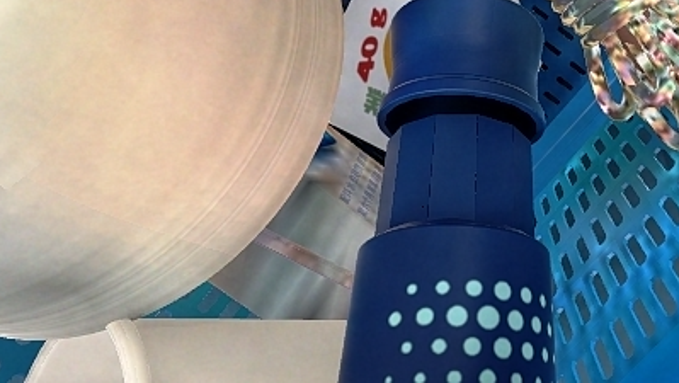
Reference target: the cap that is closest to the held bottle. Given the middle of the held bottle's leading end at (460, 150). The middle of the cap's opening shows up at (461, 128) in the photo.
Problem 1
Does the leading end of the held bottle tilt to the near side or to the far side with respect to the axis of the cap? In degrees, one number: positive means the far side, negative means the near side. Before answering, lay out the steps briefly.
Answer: If it were straight, the held bottle would be seen about 69° from end-on
It's seen about 62° from end-on
Its back end leans 69 - 62 = 7° to the near side, so its leading end points to the far side
Answer: 7
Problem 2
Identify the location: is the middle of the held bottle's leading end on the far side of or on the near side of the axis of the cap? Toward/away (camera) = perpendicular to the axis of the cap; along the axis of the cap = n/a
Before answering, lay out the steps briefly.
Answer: Leading end at (460, 150), cap at (461, 128)
Gap along the axis ≈ 4.7 mm
Pushed straight in, it lands at (461, 135)
Its miss has a component of 7.0 px to the far side
Scale that way ≈ 1.34 px/mm
Offset = 7.0 / 1.34 = 5.2 mm
Answer: far side
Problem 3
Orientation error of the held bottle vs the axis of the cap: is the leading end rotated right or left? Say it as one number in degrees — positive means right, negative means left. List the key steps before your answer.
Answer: Leading end at (460, 150)
50 mm back along its center line: (451, 338)
If it were straight, that would be at (448, 341)
The difference has a component of 2.6 px right
At about 4.17 px/mm, that's 2.6 / 4.17 = 0.6 mm
Its back end leans asin(0.6 / 50) = 1° that way, so its leading end points left
Answer: -1
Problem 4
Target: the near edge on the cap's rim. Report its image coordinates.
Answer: (464, 94)
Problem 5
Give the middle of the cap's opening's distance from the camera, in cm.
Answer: 15.8 cm
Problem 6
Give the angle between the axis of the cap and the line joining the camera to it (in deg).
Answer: 67°
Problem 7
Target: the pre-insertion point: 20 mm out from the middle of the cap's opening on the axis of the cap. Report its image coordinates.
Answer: (457, 197)
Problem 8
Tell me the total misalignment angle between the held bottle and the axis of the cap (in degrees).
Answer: 7°
